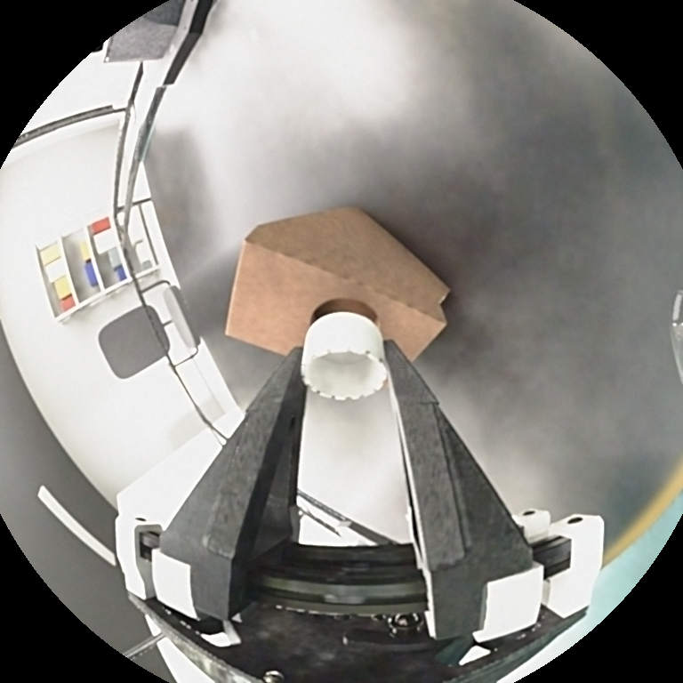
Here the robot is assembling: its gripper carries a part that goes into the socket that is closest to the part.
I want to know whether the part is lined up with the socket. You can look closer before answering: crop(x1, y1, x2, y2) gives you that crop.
crop(260, 240, 420, 400)
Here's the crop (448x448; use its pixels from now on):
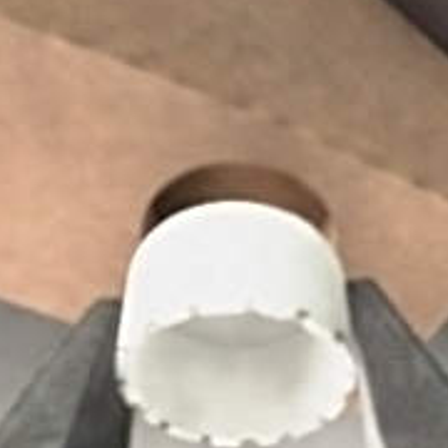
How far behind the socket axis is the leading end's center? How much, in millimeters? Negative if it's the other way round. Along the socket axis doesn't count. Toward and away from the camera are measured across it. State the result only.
-4
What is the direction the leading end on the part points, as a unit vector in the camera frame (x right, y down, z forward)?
[0.02, -0.73, 0.69]
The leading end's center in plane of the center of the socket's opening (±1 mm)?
no
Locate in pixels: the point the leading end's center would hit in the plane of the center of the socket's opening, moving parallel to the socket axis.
(241, 223)
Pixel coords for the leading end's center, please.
(238, 279)
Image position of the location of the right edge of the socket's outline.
(335, 248)
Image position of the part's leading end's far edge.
(233, 343)
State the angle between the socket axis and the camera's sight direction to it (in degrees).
40.8°
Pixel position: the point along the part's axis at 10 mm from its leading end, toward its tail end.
(236, 333)
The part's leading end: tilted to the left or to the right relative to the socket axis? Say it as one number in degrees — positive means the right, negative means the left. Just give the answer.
-1.8
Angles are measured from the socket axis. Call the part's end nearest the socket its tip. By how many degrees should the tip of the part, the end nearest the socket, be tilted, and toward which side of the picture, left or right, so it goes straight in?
1.8° to the right
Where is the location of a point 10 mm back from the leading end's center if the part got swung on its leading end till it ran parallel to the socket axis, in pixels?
(234, 330)
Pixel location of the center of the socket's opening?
(237, 241)
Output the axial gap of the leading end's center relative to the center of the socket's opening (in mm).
13 mm
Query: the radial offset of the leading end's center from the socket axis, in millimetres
4 mm
